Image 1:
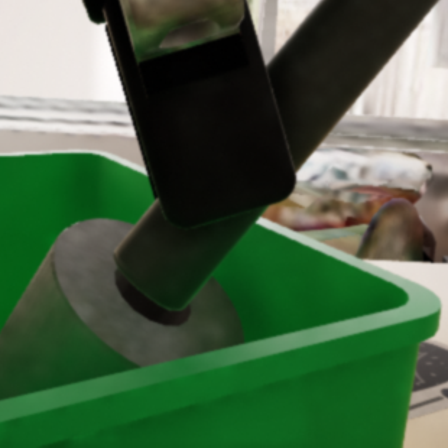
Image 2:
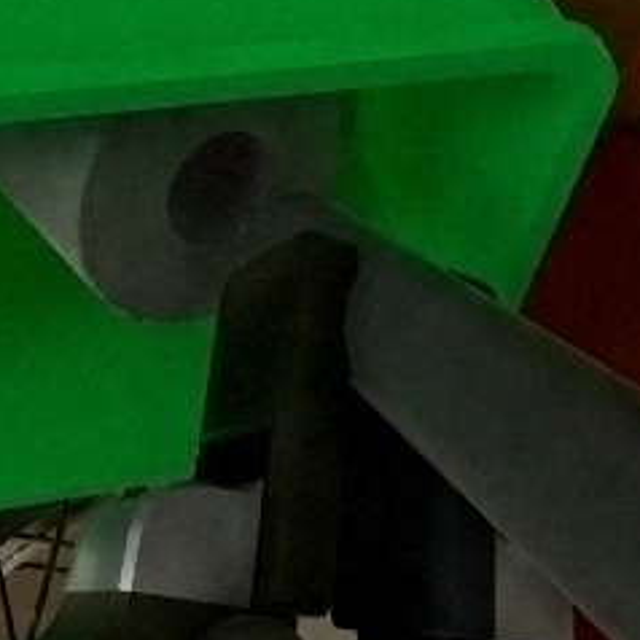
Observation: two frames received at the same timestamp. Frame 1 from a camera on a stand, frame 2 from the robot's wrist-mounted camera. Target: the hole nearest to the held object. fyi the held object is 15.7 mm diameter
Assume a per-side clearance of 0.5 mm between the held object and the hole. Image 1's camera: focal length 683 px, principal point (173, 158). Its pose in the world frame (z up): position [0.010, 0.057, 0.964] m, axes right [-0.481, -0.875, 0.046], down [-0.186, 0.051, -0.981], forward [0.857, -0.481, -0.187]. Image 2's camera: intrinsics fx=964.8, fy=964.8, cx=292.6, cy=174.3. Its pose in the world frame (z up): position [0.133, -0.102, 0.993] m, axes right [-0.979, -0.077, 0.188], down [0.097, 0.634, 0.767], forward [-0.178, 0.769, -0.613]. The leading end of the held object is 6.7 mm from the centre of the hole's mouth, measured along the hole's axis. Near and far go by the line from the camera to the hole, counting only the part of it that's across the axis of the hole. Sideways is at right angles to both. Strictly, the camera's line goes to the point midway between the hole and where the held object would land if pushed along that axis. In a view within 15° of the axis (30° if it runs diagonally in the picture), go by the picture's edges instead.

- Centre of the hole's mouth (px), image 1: (153, 292)
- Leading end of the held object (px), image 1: (144, 284)
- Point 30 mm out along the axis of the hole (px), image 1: (238, 173)
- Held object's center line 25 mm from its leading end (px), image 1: (235, 174)
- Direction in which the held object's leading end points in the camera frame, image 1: [-0.63, 0.77, 0.02]
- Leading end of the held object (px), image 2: (289, 244)
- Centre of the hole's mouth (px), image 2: (221, 189)
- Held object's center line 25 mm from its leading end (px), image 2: (370, 307)
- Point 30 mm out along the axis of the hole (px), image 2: (369, 304)
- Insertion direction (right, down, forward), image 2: [-0.61, -0.42, 0.67]
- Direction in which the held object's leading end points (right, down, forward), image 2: [-0.37, -0.22, 0.90]
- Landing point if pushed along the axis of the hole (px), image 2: (261, 222)
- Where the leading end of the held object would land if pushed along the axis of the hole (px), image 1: (125, 311)
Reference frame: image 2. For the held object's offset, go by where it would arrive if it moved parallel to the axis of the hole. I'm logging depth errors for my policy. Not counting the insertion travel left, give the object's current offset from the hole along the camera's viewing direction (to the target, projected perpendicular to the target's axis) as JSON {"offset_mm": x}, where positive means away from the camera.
{"offset_mm": 10.3}
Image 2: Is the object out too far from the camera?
Yes
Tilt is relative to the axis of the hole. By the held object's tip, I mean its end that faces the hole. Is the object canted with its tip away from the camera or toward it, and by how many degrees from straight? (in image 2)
Tip away from the camera, 22°
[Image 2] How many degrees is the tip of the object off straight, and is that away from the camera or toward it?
22°, away from the camera
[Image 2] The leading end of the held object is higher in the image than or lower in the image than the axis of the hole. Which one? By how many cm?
0.02 cm lower
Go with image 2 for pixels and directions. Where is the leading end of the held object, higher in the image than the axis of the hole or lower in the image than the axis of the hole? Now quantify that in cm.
0.02 cm lower
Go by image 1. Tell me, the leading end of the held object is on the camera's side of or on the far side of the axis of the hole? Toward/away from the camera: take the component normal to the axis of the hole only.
Camera's side
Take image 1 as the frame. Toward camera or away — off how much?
10.1 mm toward the camera.
